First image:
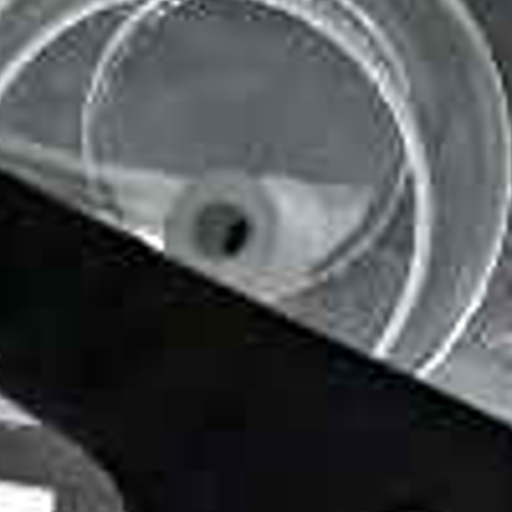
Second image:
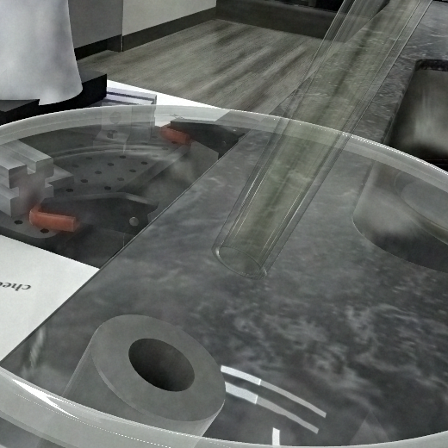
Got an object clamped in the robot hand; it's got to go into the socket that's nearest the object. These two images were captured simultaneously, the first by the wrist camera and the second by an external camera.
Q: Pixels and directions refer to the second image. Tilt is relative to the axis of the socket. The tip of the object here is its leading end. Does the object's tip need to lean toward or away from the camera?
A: It needs to lean away from the camera.
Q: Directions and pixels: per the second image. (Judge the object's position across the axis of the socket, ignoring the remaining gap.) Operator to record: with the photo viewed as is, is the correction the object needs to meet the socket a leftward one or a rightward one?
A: Leftward
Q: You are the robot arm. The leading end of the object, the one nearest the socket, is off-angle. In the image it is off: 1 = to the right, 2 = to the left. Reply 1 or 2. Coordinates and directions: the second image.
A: 1
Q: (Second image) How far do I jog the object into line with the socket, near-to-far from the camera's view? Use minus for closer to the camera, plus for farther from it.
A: -9.3 mm
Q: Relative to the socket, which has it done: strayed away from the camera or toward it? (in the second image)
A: away
